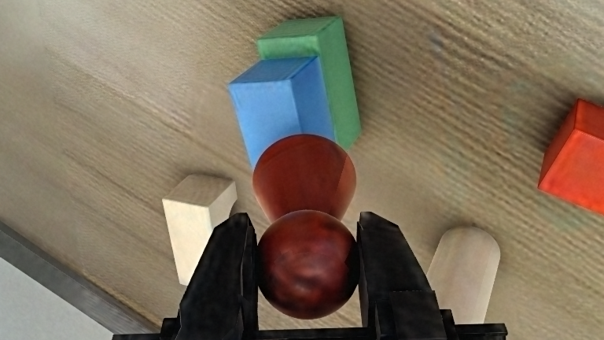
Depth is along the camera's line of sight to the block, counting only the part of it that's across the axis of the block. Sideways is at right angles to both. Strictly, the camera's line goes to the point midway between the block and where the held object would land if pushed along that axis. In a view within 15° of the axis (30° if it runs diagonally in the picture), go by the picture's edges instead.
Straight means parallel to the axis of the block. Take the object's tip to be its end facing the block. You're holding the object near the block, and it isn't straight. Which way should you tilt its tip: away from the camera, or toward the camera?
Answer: toward
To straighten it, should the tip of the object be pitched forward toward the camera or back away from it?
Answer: The tip should be pitched forward toward the camera.
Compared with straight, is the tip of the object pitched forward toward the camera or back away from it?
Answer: The tip is pitched back away from the camera.
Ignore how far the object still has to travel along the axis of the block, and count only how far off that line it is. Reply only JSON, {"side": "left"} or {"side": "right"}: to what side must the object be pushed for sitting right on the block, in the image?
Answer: {"side": "left"}
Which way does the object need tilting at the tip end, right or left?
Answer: Right
